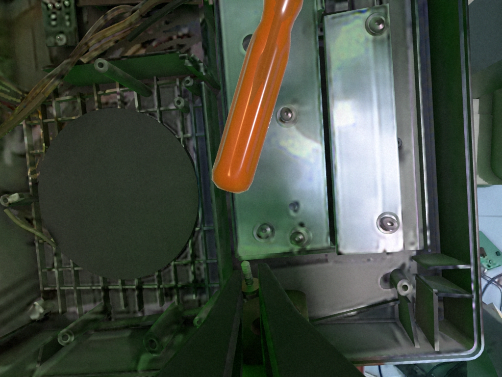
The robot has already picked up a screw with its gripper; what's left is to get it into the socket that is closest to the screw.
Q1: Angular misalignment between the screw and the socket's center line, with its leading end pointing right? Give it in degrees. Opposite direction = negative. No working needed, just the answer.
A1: -5.3

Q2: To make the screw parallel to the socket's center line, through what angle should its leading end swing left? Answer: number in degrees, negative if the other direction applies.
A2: -5.3

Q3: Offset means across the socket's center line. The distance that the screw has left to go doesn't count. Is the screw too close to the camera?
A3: No.

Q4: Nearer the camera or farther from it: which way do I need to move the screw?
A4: Nearer the camera.

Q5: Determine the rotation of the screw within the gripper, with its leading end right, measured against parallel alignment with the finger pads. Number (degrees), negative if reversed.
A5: 8.8
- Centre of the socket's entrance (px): (262, 325)
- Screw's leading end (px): (251, 290)
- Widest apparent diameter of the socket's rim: 23 px
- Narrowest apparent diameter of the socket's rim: 18 px
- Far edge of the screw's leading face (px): (249, 284)
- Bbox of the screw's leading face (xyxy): [240, 283, 262, 298]
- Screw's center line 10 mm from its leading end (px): (246, 267)

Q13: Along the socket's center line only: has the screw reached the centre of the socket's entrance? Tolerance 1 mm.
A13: No
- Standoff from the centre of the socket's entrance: 13.1 mm
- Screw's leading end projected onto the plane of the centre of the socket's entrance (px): (260, 316)
